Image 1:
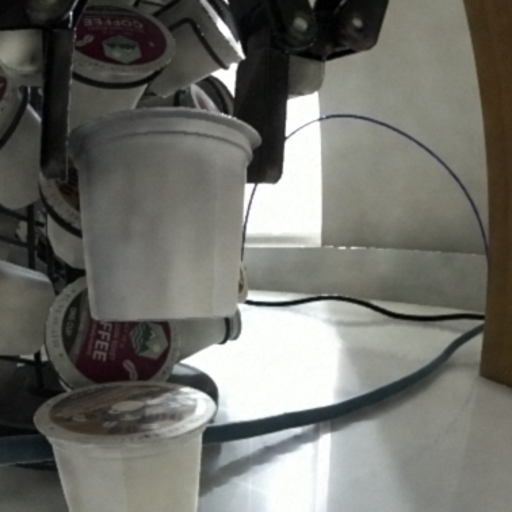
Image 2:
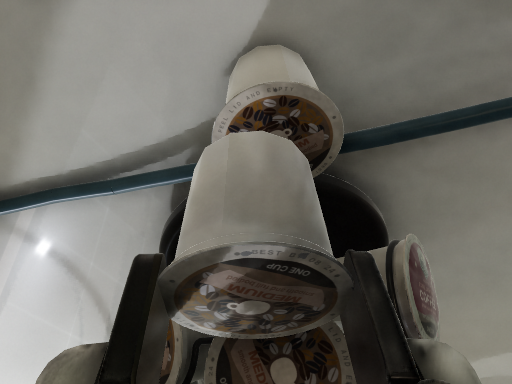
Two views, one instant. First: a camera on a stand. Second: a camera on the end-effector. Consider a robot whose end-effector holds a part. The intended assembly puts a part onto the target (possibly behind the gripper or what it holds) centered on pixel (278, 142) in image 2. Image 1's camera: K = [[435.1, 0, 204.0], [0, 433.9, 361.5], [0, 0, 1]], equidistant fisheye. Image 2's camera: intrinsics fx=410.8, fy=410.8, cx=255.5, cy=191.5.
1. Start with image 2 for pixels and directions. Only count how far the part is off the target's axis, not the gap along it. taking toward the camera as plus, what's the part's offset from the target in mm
+8 mm

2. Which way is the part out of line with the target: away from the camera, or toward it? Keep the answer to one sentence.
It is out of line toward the camera.

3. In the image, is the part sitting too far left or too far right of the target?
Left

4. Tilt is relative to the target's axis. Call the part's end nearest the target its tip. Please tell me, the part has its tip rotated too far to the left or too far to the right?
Too far to the right.

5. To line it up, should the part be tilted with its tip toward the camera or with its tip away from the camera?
Tilt it 4° with its tip away from the camera.
